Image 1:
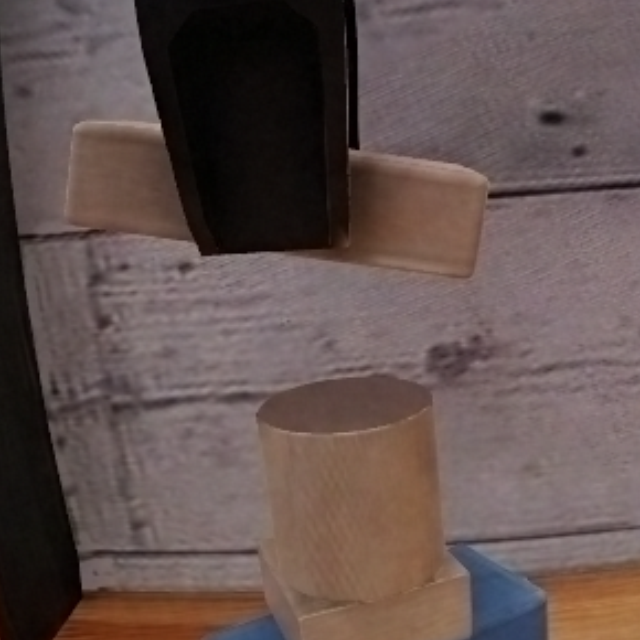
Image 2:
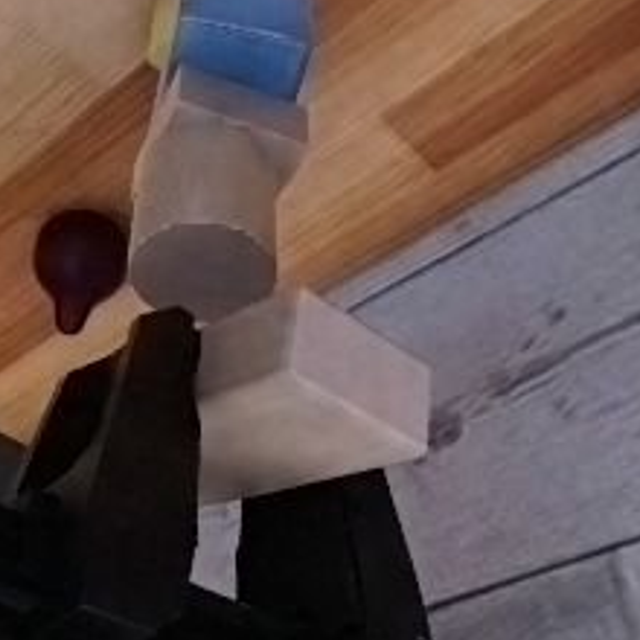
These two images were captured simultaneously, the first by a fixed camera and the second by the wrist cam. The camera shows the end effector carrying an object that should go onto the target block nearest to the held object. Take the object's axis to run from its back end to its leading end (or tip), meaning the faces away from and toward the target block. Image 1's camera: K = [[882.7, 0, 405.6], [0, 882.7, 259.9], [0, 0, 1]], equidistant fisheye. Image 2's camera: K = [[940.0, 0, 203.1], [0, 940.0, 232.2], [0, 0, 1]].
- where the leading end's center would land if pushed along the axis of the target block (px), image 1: (292, 403)

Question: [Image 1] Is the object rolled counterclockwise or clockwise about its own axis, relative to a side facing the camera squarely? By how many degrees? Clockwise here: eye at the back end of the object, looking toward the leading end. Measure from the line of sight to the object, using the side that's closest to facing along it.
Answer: clockwise, 4 deg

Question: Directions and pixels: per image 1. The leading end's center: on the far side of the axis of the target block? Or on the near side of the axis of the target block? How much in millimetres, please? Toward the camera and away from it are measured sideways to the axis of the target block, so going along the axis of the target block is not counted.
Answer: far side, 2 mm

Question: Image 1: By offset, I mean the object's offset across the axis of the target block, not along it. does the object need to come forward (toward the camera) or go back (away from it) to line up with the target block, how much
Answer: forward, 2 mm
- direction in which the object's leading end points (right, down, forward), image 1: [-0.14, 0.98, 0.15]
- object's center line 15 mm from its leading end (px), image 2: (219, 457)
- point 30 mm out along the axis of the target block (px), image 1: (325, 220)

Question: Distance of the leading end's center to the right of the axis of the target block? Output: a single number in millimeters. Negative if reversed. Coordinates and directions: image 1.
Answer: -8

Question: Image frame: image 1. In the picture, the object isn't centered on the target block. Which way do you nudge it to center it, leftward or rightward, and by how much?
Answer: Rightward, 8 mm
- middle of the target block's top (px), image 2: (202, 276)
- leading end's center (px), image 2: (234, 373)
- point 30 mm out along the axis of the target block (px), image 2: (195, 404)
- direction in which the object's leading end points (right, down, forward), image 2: [0.18, -0.81, 0.56]
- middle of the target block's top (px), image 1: (344, 401)
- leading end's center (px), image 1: (273, 240)
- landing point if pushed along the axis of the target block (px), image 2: (236, 256)

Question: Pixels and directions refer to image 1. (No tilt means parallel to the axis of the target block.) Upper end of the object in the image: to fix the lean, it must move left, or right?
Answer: left
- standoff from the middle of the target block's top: 27 mm

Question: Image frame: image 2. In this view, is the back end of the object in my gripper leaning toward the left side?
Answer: Yes
